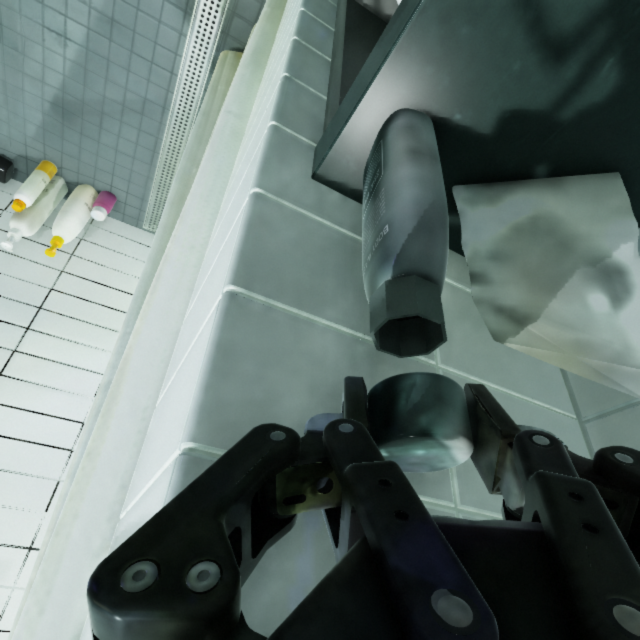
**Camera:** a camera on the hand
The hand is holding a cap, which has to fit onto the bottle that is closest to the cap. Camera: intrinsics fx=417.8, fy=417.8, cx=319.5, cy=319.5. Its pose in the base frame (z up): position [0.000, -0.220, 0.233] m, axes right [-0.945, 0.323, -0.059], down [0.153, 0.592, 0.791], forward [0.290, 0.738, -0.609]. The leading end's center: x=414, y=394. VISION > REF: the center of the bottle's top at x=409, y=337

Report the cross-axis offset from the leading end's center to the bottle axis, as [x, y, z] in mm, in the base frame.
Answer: [-0.3, -2.5, 0.0]
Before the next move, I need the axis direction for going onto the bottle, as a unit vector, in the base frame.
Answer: [0.00, 0.00, -1.00]
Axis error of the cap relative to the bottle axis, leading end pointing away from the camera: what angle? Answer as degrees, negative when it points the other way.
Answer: 0
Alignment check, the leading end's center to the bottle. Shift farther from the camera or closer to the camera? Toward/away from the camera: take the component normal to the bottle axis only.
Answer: closer
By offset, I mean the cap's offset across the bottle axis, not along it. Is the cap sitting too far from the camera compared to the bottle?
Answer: Yes
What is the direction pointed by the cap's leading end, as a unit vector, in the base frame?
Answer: [0.01, 0.00, -1.00]
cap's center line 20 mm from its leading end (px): x=419, y=446
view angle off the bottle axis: 55°
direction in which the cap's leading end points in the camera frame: [0.05, -0.79, 0.61]
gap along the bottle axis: 25 mm
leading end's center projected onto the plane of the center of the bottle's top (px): x=409, y=340
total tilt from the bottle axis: 1°
